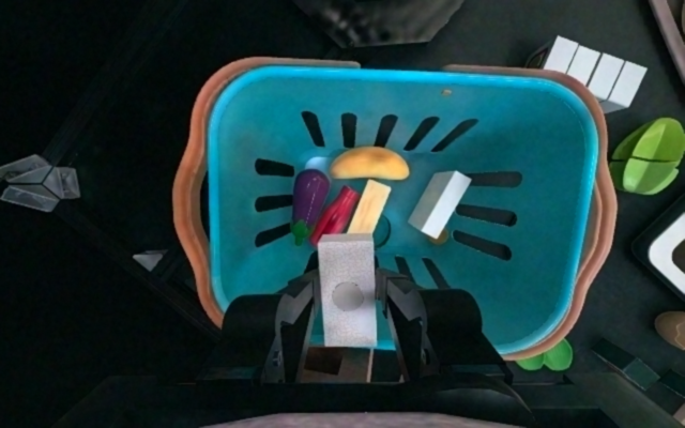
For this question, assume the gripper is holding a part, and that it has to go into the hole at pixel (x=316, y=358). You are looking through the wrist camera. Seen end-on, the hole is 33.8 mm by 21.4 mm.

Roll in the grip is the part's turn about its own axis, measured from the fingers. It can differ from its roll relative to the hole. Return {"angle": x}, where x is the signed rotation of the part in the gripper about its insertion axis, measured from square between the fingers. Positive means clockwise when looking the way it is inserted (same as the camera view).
{"angle": 3}
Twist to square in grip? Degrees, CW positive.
-3°
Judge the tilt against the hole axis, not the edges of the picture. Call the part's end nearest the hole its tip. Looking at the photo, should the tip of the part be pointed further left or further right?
It should be pointed further left.
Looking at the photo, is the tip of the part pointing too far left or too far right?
It's pointing too far right.
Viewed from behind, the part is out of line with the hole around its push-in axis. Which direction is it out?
Counterclockwise
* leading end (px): (351, 336)
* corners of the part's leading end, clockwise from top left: (328, 326), (374, 326), (377, 347), (324, 347)
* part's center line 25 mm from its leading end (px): (349, 301)
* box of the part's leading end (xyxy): [324, 326, 377, 347]
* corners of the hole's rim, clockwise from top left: (299, 344), (344, 352), (337, 375), (287, 366)
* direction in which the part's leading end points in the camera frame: [0.05, 0.99, 0.15]
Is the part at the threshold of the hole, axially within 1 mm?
no
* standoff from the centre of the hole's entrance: 17 mm
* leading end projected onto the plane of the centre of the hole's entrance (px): (350, 360)
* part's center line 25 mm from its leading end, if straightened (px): (352, 301)
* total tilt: 5 deg
